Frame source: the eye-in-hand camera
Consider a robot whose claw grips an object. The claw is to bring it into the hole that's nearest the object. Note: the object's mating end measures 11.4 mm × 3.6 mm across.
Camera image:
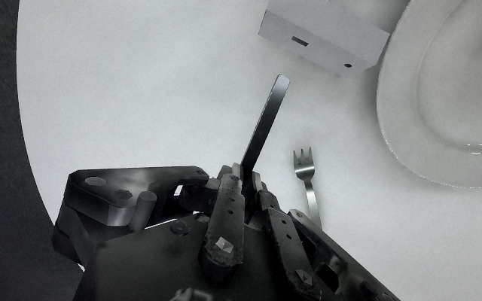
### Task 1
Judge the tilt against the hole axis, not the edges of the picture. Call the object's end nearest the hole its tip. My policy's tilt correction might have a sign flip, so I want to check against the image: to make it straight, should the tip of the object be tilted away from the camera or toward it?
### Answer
The tip should be tilted toward the camera.

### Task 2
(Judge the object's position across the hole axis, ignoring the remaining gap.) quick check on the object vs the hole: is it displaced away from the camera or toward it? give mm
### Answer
away from the camera, 4 mm
